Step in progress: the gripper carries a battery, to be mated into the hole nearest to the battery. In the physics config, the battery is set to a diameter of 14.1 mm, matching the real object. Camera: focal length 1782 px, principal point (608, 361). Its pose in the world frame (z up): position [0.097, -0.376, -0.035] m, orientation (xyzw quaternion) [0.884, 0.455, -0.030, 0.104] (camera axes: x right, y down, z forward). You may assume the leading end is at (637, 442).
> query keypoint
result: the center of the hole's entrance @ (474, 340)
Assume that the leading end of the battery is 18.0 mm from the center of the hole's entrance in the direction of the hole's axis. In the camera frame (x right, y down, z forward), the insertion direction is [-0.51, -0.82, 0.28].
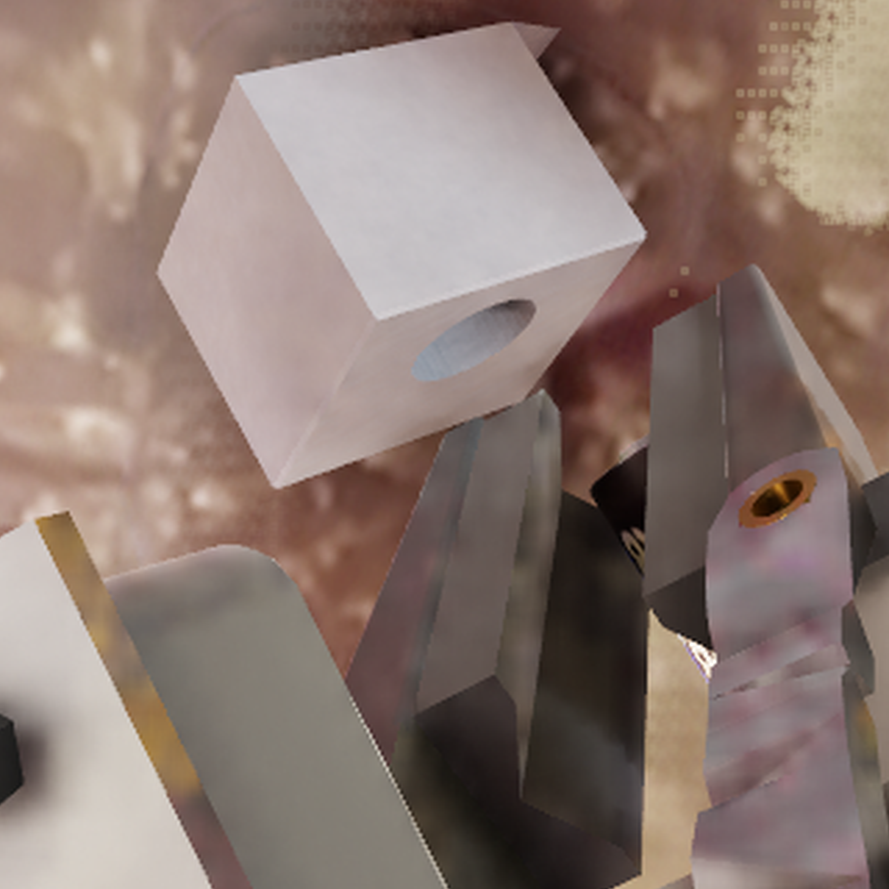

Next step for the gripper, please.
Swing the battery's tail end 7° toward the camera, pivoting on its leading end. Move the battery 9.0 mm left and 2.3 mm toward the camera. Then push it straight in.

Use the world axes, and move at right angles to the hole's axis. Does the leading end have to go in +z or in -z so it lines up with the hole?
+z

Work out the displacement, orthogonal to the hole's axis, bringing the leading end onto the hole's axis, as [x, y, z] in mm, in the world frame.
[-1.5, -8.1, 4.3]

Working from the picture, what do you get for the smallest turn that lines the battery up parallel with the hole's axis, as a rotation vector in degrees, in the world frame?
[0, -7, 1]
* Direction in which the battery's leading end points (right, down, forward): [-0.53, -0.83, 0.15]
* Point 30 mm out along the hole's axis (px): (619, 584)
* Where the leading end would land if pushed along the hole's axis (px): (551, 302)
